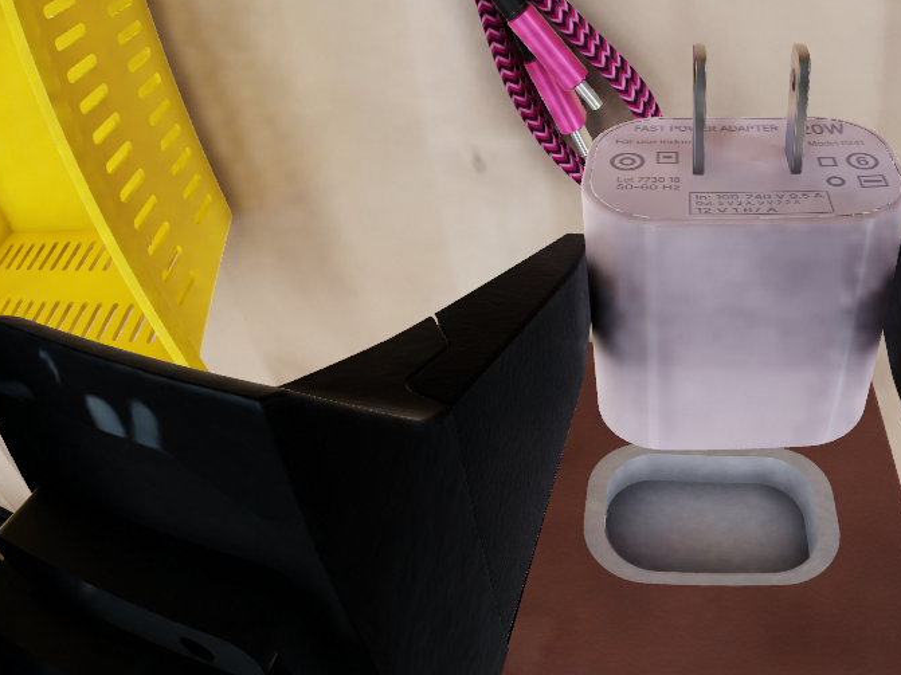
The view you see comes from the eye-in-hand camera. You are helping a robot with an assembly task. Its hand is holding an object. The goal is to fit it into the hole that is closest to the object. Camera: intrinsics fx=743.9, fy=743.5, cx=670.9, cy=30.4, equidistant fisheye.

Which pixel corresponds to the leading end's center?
[731, 385]
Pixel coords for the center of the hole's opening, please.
[712, 511]
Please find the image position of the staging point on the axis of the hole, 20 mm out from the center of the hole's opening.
[724, 461]
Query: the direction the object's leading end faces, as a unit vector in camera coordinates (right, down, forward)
[0.00, 0.94, 0.34]
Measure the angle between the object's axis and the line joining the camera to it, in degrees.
43 degrees
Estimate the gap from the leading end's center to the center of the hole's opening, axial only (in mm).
57.3 mm
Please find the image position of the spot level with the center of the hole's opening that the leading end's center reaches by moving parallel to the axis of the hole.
[695, 553]
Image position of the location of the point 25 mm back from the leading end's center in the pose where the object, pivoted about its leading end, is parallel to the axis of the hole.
[753, 269]
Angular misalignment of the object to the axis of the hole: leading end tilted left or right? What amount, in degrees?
Right, 5 degrees
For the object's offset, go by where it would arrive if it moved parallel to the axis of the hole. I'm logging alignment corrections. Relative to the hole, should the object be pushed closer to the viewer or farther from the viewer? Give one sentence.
It should be pushed farther from the viewer.
